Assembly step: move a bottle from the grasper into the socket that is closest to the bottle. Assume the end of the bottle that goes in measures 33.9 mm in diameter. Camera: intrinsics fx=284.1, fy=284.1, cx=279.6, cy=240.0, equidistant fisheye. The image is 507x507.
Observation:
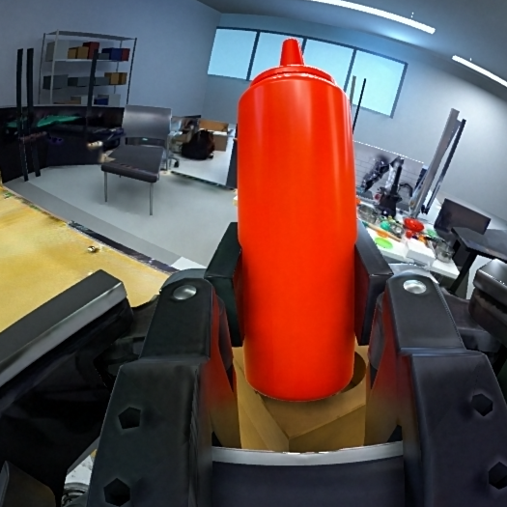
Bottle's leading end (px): (298, 376)
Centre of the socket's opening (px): (319, 365)
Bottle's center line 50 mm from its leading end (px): (297, 215)
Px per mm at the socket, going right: 2.6
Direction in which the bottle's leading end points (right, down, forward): [0.02, 1.00, 0.00]
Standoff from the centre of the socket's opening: 8.5 mm
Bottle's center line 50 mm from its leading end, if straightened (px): (295, 216)
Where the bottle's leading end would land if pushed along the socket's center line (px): (299, 396)
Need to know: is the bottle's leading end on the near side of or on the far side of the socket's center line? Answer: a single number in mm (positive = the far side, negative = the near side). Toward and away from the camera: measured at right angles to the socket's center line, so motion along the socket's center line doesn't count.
-17.5
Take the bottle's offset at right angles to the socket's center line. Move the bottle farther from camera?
Yes
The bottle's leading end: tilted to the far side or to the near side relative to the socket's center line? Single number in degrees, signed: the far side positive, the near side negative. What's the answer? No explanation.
-10.8
